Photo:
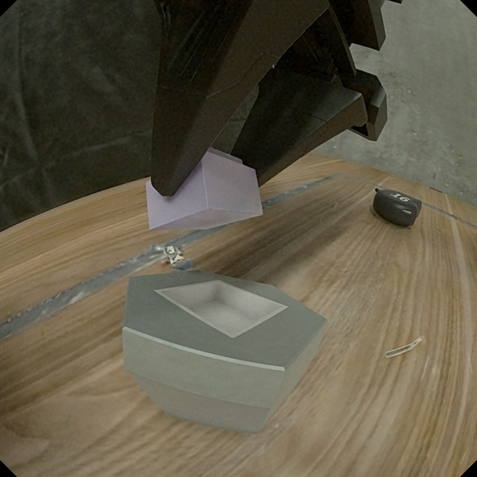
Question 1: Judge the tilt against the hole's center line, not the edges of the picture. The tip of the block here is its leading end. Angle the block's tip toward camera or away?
away
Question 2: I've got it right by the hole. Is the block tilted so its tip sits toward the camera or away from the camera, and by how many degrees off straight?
Tip toward the camera, 11°
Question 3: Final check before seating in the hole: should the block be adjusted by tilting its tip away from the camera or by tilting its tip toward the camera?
It should be adjusted by tilting its tip 11° away from the camera.
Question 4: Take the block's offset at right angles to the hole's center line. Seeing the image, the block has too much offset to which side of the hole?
The left
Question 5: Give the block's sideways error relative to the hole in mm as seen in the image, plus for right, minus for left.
-11.2 mm
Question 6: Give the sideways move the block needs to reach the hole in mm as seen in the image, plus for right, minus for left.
+11.2 mm
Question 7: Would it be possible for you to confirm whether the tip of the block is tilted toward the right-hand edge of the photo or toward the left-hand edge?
It is tilted toward the right-hand edge.
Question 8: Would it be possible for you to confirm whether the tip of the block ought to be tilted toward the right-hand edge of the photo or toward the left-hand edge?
It ought to be tilted toward the left-hand edge.
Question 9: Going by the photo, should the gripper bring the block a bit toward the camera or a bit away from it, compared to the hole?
A bit toward the camera, 4.8 mm.
